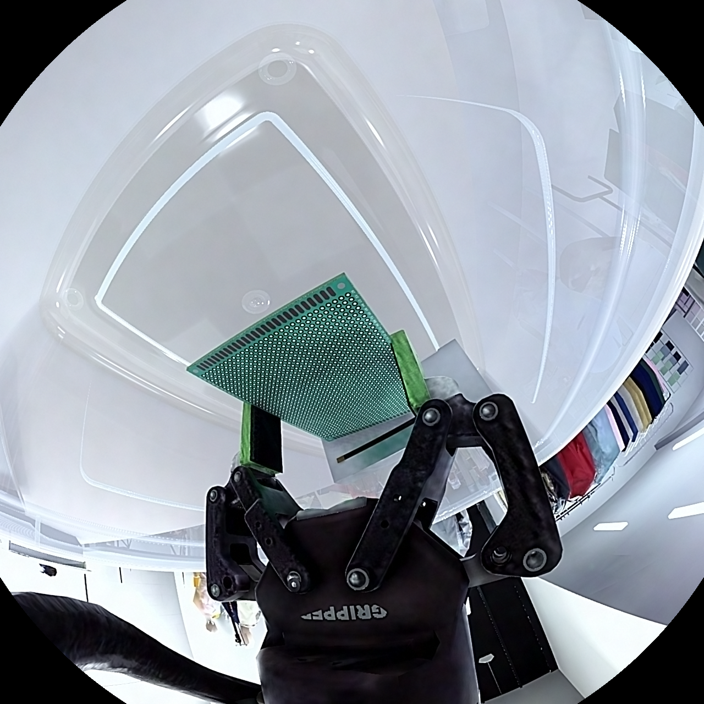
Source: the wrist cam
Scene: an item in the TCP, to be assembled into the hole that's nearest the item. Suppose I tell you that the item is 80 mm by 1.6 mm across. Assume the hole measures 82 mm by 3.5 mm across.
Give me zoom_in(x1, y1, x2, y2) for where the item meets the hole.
zoom_in(150, 170, 520, 540)
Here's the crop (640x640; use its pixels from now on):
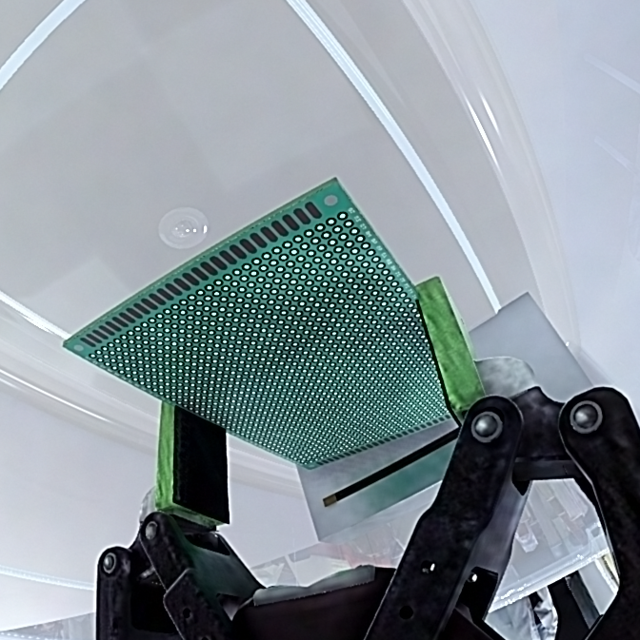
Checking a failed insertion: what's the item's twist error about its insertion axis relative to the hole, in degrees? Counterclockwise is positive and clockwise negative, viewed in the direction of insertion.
-9°
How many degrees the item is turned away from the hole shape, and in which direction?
9° clockwise
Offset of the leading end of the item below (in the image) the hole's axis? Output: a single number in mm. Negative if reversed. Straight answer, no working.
-4.9
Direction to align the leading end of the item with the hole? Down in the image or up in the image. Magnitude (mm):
down, 4.9 mm
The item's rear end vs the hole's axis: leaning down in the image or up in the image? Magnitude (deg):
0°
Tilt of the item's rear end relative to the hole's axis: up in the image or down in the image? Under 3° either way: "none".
none
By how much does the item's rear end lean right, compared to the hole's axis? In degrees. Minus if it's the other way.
1
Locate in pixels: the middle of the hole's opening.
[420, 453]
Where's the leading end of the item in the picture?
[395, 438]
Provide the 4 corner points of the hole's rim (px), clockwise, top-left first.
[334, 493], [507, 398], [512, 405], [337, 500]
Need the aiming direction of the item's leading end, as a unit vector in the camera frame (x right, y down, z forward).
[0.46, 0.47, 0.75]
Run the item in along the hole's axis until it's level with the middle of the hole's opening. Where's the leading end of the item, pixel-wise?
[405, 444]
